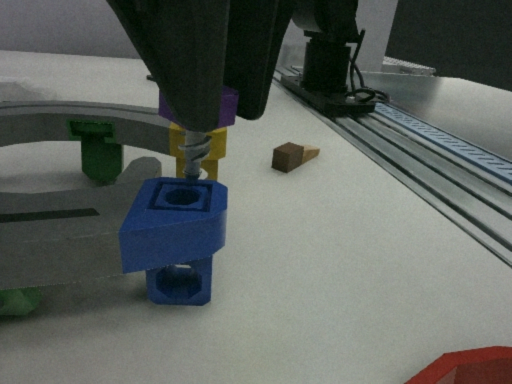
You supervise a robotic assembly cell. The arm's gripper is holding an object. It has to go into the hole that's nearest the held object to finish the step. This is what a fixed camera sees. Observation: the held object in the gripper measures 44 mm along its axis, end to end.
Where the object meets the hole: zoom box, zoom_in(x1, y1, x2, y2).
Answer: zoom_in(130, 110, 250, 230)
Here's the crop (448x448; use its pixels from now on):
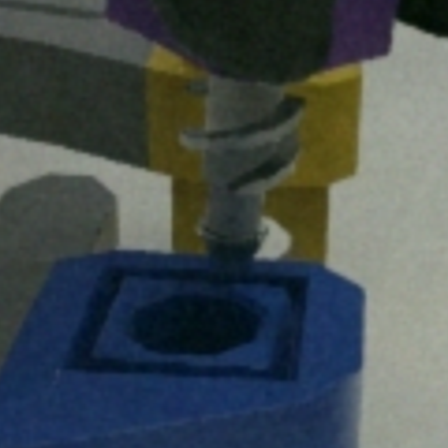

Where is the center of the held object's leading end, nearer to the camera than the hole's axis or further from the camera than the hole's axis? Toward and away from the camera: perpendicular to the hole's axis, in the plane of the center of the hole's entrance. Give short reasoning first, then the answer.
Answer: Lower end at [230, 251], hole at [193, 318]
Gap along the axis ≈ 1.7 mm
Pushed straight in, it lands at [230, 266]
Its miss has a component of 51.4 px further from the camera
Scale that way ≈ 4.77 px/mm
Offset = 51.4 / 4.77 = 10.8 mm
=> further

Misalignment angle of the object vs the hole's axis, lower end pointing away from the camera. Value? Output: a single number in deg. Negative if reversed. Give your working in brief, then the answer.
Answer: If it were straight, the object would be seen about 64° from end-on
It's seen about 61° from end-on
Its top leans 64 - 61 = 3° nearer to the camera, so its lower end points further from the camera
=> +3

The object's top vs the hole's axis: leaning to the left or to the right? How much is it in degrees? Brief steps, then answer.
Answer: Lower end at [230, 251]
10 mm back along its center line: [239, 161]
If it were straight, that would be at [231, 159]
The difference has a component of 7.7 px to the right
At about 10.46 px/mm, that's 7.7 / 10.46 = 0.7 mm
Its top leans asin(0.7 / 10) = 4° that way, so its lower end points to the left
=> right, 4 degrees

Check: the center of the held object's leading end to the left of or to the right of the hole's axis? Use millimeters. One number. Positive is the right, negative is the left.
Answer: +3.5

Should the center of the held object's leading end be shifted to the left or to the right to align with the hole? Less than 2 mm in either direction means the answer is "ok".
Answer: left

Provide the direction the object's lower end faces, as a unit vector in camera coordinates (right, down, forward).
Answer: [-0.18, 0.85, 0.50]

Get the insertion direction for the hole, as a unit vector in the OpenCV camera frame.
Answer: [-0.09, 0.88, 0.47]

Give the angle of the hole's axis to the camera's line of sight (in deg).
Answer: 61 degrees
